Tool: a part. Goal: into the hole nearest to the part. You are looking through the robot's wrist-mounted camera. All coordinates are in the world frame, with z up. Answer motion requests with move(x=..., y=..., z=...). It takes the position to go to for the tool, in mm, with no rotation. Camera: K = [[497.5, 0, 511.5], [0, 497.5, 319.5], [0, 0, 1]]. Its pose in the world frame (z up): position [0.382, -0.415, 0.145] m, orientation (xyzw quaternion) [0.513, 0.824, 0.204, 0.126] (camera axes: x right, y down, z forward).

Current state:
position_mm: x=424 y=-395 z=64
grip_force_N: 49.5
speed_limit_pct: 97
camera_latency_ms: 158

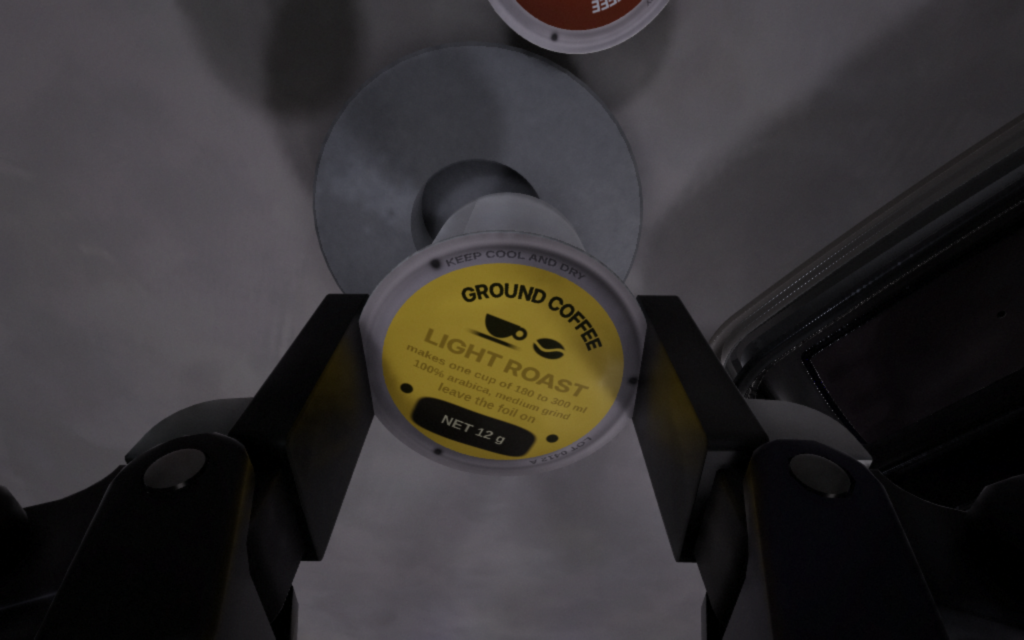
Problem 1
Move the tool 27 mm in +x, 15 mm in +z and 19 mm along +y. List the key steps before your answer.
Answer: Now at x=424 y=-395 z=64
Move by x=27 y=19 z=15
x: 424 + 27 = 451
y: -395 + 19 = -376
z: 64 + 15 = 79
Answer: move(x=451, y=-376, z=79)
